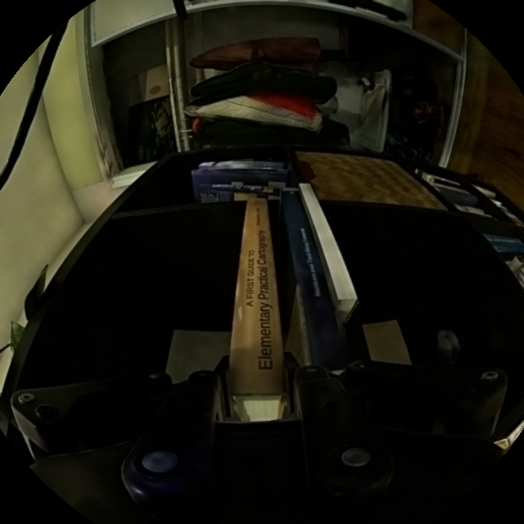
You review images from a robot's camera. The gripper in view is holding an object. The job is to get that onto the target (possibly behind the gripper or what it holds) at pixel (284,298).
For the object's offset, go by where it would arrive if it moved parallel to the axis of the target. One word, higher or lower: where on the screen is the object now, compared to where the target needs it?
lower

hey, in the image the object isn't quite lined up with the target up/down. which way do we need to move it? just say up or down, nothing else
up

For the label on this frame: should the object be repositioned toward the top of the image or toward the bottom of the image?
Top
